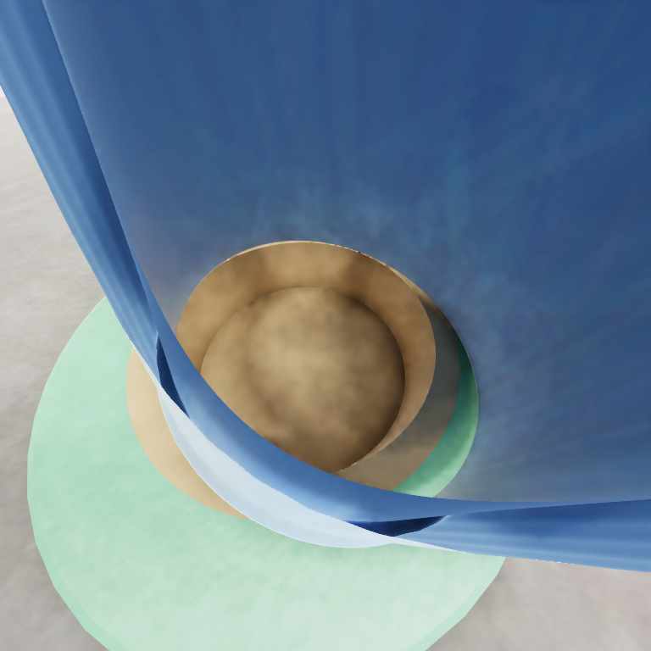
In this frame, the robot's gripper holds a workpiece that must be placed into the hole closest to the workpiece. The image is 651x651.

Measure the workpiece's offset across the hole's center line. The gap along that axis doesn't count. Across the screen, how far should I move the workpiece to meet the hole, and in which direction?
13 mm to the left
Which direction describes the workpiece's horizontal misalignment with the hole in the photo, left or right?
Right
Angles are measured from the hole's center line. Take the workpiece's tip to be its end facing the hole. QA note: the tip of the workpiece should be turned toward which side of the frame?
Right
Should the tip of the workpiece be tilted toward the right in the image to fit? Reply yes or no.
yes
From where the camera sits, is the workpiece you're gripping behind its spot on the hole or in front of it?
In front
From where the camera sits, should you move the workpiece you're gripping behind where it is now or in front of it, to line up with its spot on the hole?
Behind
